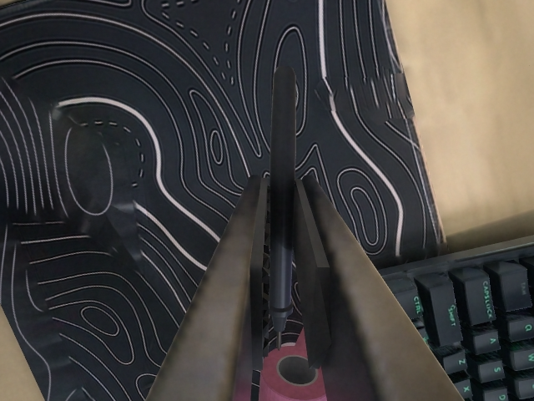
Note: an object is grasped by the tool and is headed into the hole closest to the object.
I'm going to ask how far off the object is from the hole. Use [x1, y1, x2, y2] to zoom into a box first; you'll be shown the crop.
[150, 211, 340, 401]
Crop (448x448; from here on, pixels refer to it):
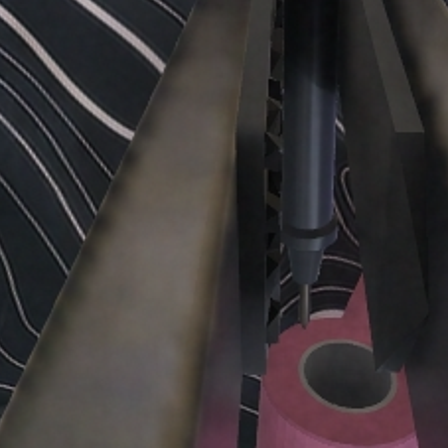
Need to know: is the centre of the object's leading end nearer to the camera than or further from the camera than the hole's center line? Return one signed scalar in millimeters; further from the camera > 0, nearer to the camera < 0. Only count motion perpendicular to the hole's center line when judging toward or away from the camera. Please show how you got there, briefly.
Leading end at (304, 330), hole at (347, 373)
Gap along the axis ≈ 13.3 mm
Pushed straight in, it lands at (298, 405)
Its miss has a component of 39.4 px nearer to the camera
Scale that way ≈ 4.45 px/mm
Offset = 39.4 / 4.45 = 8.9 mm
So: -8.9
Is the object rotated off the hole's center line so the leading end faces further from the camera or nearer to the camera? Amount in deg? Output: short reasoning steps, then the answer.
Leading end at (304, 330)
50 mm back along its center line: (309, 34)
If it were straight, that would be at (327, 27)
The difference has a component of 6.9 px nearer to the camera
At about 1.43 px/mm, that's 6.9 / 1.43 = 4.8 mm
Its tail end leans asin(4.8 / 50) = 6° that way, so its leading end points further from the camera
So: Further, 6 degrees
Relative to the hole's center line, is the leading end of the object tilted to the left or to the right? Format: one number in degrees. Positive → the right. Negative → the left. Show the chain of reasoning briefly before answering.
Leading end at (304, 330)
50 mm back along its center line: (309, 34)
If it were straight, that would be at (327, 27)
The difference has a component of 15.4 px to the left
At about 6.74 px/mm, that's 15.4 / 6.74 = 2.3 mm
Its tail end leans asin(2.3 / 50) = 3° that way, so its leading end points to the right
So: 3
